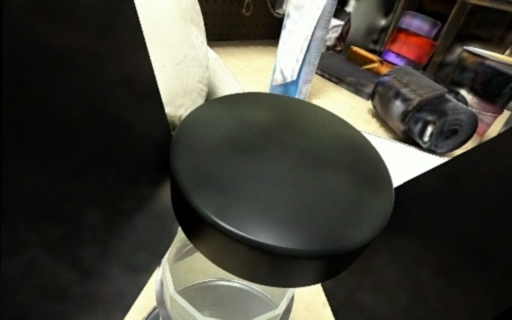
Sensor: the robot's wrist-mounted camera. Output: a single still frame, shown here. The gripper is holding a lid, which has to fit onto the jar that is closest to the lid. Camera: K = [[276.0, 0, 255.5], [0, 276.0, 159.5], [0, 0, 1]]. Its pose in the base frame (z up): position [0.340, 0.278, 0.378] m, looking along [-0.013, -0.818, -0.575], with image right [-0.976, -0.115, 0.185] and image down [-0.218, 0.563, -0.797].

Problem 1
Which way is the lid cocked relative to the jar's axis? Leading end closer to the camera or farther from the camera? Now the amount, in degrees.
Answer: farther, 8°
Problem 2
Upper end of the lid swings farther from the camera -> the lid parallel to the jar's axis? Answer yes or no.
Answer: yes
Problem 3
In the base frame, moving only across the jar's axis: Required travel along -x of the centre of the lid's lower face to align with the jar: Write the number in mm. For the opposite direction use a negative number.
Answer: -5.9
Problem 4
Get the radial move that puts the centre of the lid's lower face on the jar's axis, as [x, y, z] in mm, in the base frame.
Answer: [5.9, -0.8, 0.0]
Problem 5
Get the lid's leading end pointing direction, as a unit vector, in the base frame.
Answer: [0.02, -0.14, -0.99]
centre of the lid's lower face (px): [273, 187]
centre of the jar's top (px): [233, 254]
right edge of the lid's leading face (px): [368, 215]
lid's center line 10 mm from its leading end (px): [282, 159]
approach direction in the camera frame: [-0.19, 0.80, 0.57]
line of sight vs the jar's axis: 36°
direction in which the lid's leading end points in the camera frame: [-0.18, 0.71, 0.68]
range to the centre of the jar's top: 9.5 cm
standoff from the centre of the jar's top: 31.7 mm
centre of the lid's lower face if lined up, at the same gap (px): [250, 180]
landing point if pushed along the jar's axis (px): [251, 260]
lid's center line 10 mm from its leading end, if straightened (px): [282, 156]
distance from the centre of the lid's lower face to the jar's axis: 6.0 mm
